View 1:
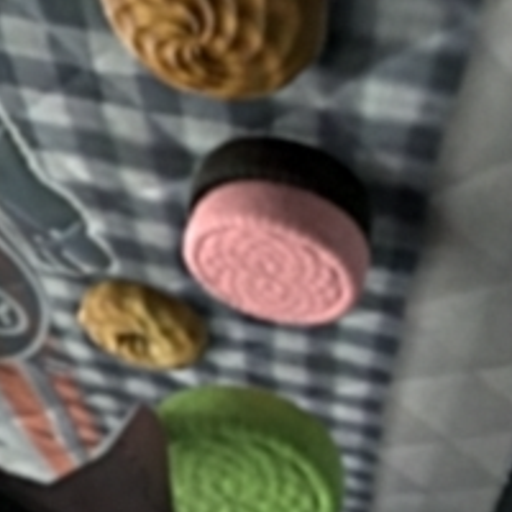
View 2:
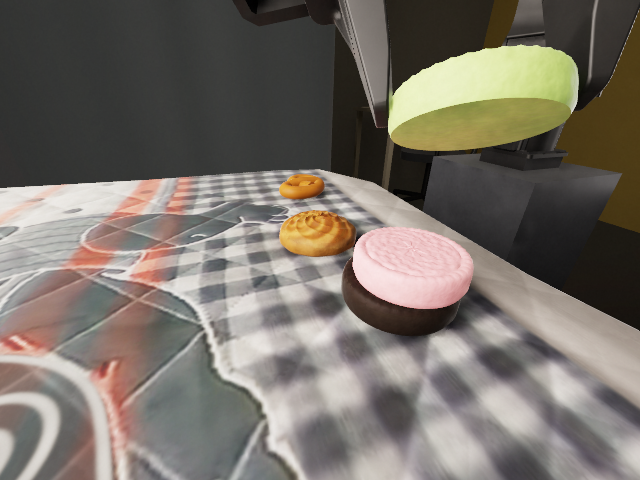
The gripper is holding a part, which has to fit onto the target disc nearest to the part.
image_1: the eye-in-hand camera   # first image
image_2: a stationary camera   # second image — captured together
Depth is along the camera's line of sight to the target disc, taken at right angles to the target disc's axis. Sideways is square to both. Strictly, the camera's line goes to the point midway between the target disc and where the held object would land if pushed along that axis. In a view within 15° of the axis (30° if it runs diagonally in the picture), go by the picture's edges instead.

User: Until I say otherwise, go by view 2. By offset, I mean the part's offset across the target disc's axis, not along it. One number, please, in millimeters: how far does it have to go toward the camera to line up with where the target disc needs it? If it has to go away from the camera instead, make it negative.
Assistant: -1.9 mm

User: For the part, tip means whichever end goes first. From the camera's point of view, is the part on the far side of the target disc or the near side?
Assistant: The near side

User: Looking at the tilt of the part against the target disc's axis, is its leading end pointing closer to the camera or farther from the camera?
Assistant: Closer

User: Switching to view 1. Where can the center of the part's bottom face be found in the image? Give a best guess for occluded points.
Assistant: (239, 461)

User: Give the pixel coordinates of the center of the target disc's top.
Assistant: (269, 277)

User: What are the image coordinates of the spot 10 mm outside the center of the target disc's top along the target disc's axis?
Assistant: (256, 316)

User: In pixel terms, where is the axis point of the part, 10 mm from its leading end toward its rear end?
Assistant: (231, 500)

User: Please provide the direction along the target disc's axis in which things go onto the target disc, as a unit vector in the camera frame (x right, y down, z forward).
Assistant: [0.29, -0.80, 0.52]

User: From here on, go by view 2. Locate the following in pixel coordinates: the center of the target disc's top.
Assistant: (412, 248)

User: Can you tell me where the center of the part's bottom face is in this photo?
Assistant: (468, 131)

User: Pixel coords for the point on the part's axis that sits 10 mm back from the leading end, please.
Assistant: (470, 92)

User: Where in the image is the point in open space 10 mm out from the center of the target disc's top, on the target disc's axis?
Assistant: (417, 221)

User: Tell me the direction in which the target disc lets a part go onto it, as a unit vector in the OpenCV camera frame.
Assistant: [-0.02, 0.89, 0.46]

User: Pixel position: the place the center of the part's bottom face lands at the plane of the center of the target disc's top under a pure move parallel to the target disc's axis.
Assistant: (437, 256)

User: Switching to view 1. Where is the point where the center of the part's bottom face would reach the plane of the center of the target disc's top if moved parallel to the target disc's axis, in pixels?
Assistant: (290, 300)

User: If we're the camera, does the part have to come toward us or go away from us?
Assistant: toward us

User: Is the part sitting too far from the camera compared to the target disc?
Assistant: Yes
